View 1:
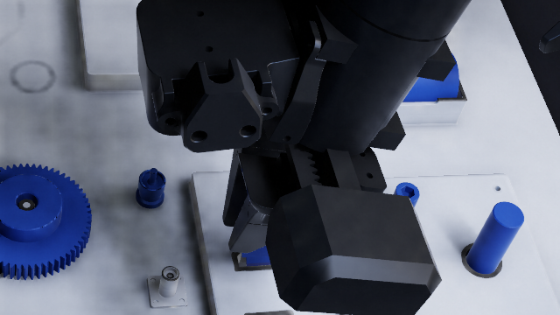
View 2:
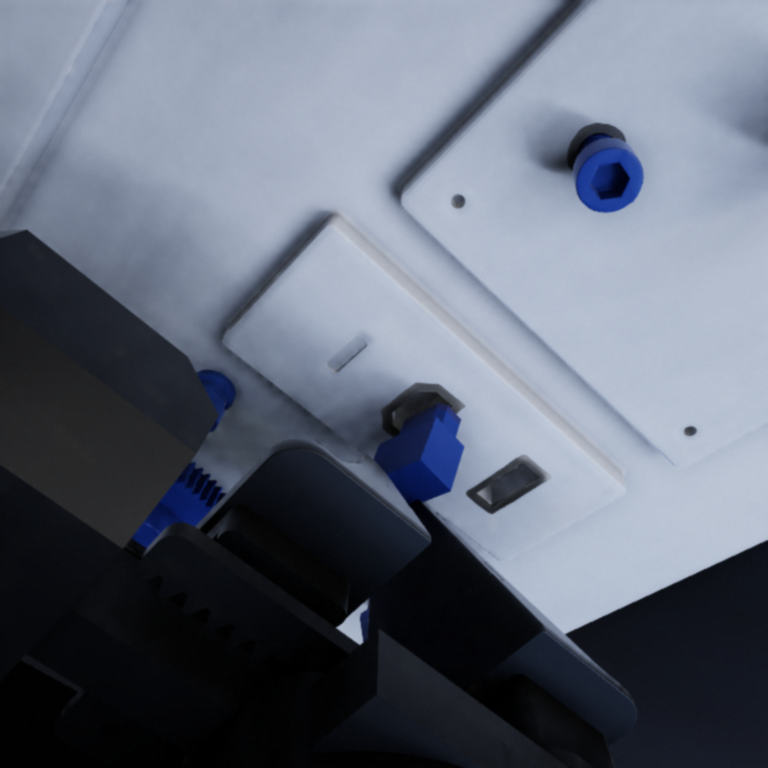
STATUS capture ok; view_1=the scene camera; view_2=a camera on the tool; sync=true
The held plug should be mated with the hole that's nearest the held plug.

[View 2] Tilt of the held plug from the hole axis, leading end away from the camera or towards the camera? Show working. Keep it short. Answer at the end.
If it were straight, the held plug would be seen about 38° from end-on
It's seen about 44° from end-on
Its tail end leans 44 - 38 = 6° away from the camera, so its leading end points towards the camera
=> Towards
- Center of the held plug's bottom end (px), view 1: (262, 258)
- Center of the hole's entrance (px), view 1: (255, 257)
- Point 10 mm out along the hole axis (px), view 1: (259, 245)
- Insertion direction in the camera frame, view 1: [-0.18, 0.63, 0.76]
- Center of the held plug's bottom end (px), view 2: (430, 420)
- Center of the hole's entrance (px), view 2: (417, 412)
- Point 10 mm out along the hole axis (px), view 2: (414, 434)
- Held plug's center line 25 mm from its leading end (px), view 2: (407, 484)
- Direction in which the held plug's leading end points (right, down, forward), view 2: [0.28, -0.61, 0.74]
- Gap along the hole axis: 2.9 mm
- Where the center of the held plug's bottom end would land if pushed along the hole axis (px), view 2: (431, 414)
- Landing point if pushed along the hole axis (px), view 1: (261, 262)
